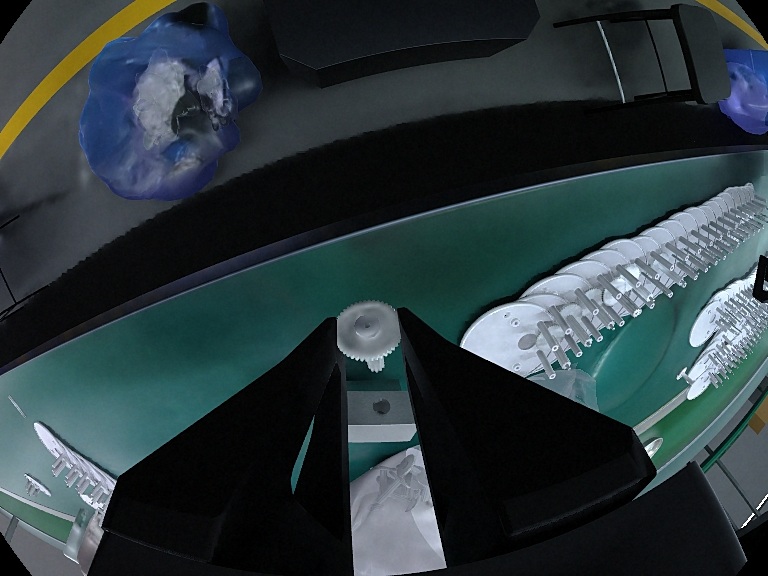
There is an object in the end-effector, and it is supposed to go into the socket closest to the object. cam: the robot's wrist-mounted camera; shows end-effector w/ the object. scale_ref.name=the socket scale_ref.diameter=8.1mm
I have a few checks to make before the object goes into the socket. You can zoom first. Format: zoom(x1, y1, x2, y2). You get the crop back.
zoom(300, 290, 440, 430)
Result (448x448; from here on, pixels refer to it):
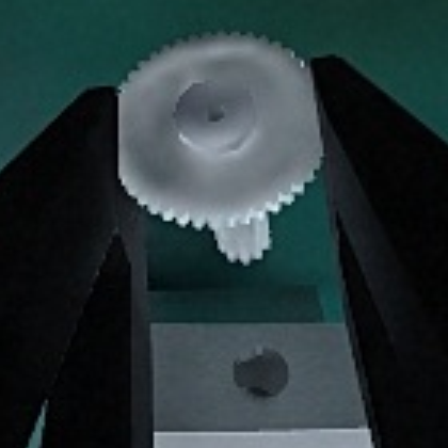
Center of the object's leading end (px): [244, 240]
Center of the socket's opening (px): [260, 372]
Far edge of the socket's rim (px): [265, 347]
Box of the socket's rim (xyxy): [232, 346, 289, 399]
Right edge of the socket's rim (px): [289, 378]
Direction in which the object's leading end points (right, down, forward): [0.08, 0.63, 0.77]
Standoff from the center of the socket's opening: 34 mm
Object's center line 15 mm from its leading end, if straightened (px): [255, 170]
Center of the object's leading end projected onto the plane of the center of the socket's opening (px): [227, 352]

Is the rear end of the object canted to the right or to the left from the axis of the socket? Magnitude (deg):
9 deg left

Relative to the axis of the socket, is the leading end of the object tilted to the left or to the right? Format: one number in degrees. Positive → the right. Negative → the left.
9

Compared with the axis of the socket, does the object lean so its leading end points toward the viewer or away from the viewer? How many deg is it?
5 deg away

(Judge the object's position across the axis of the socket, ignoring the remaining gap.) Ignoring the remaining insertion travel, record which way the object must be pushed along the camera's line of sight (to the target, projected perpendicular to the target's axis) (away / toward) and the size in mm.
Toward, 2 mm

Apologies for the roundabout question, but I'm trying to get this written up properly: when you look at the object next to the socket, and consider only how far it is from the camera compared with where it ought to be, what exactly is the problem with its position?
It's too far from the camera
